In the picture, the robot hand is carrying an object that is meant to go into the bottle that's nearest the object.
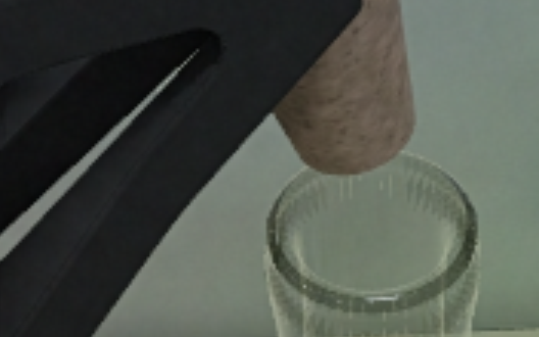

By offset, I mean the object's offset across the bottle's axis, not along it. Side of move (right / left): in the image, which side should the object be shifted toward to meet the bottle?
Right
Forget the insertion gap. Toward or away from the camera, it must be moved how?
Toward the camera
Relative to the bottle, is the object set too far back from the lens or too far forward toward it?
Too far back from the lens, 12 mm.
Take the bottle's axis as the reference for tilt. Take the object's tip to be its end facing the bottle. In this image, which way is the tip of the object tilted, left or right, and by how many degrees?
Right, 11 degrees
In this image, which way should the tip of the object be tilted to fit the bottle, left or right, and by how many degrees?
Left, 11 degrees
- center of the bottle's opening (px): [371, 220]
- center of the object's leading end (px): [355, 130]
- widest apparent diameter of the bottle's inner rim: 168 px
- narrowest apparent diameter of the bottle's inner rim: 127 px
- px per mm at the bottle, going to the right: 7.7
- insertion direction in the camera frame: [0.08, 0.66, 0.75]
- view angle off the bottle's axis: 40°
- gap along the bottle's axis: 5 mm
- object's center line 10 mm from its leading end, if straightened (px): [352, 75]
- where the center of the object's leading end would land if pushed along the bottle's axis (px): [356, 156]
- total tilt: 12°
